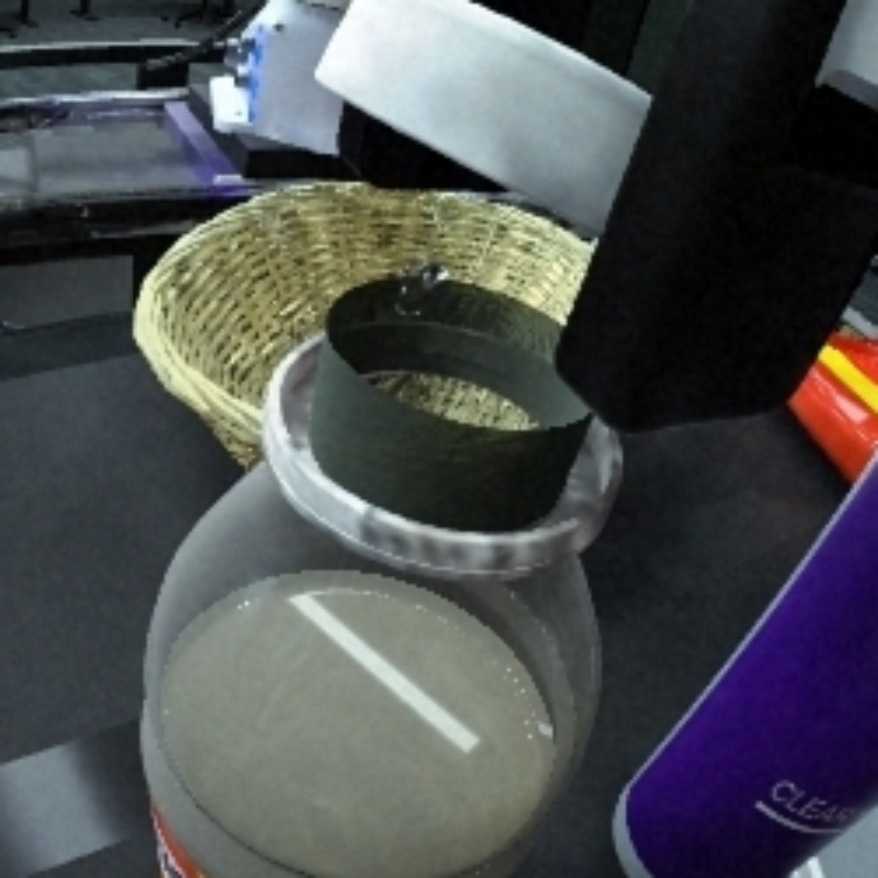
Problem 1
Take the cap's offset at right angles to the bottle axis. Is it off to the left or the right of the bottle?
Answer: left

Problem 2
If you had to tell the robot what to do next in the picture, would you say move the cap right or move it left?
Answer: I'd say move it right.

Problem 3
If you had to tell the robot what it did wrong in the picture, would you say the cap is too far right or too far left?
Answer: I'd say it's too far left.

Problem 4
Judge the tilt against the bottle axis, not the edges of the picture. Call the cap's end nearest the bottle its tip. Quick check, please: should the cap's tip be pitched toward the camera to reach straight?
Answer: No

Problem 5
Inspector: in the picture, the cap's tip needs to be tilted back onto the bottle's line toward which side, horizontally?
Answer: Right
